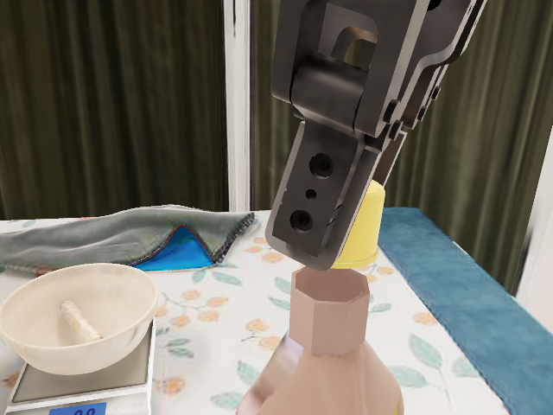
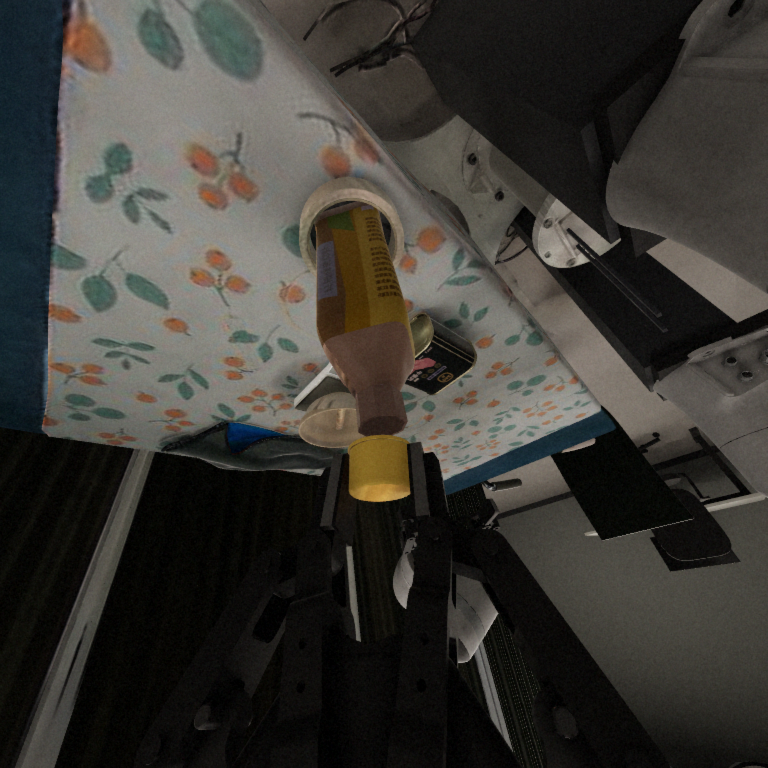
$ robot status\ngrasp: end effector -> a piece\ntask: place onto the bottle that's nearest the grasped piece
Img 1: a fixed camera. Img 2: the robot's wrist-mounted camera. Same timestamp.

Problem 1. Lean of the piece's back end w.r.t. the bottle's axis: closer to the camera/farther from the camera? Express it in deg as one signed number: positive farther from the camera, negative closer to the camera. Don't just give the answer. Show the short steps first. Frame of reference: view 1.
If it were straight, the piece would be seen about 63° from end-on
It's seen about 68° from end-on
Its back end leans 68 - 63 = 5° farther from the camera, so its leading end points closer to the camera
Answer: 5
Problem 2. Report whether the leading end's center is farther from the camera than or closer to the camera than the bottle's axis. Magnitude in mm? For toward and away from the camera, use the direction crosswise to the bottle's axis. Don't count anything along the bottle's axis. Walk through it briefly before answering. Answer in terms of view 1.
View 1: leading end at x=327, y=247, bottle at x=329, y=282
View 2: leading end at x=379, y=449, bottle at x=382, y=427
Let g be the gap along the axis, d the offset away from view 1's camera, and s the offset to the right in view 1
s ≈ -1.4 mm
In view 1 it looks 11.3 mm out along the axis: 0.86 g + 0.51 d = 11.3
In view 2 it looks -3.4 mm across the axis (right is positive): -0.9 d - 0.44 s = -3.4
Solving: g = 10.5 mm, d = 4.5 mm
Answer: farther, 4.5 mm
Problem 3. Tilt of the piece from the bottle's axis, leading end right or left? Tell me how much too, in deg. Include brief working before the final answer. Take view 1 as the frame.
Leading end at x=327, y=247
10 mm back along its center line: x=331, y=218
If it were straight, that would be at x=329, y=218
The difference has a component of 1.7 px right
At about 3.16 px/mm, that's 1.7 / 3.16 = 0.5 mm
Its back end leans asin(0.5 / 10) = 3° that way, so its leading end points left
Answer: left, 3 deg
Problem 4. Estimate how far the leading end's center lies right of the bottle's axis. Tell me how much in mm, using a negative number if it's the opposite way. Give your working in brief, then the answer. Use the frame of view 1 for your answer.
Leading end at x=327, y=247, bottle at x=329, y=282
Gap along the axis ≈ 10.4 mm
Pushed straight on, it lands at x=325, y=274
Its miss has a component of 4.4 px left
Scale that way ≈ 3.06 px/mm
Offset = 4.4 / 3.06 = 1.4 mm
Answer: -1.4
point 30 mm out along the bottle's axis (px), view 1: x=336, y=196
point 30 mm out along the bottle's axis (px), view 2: x=391, y=484
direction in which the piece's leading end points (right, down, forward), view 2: [-0.04, -0.80, 0.60]
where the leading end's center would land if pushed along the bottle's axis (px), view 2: x=377, y=431
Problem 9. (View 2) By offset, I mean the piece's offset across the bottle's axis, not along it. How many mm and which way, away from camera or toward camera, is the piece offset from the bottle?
3.3 mm away from the camera.
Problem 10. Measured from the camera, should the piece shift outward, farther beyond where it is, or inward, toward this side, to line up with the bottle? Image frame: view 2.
Inward
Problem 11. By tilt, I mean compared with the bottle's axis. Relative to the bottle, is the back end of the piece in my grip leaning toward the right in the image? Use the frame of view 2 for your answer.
No
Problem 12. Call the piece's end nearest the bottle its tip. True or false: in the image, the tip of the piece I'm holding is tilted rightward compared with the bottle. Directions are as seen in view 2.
True
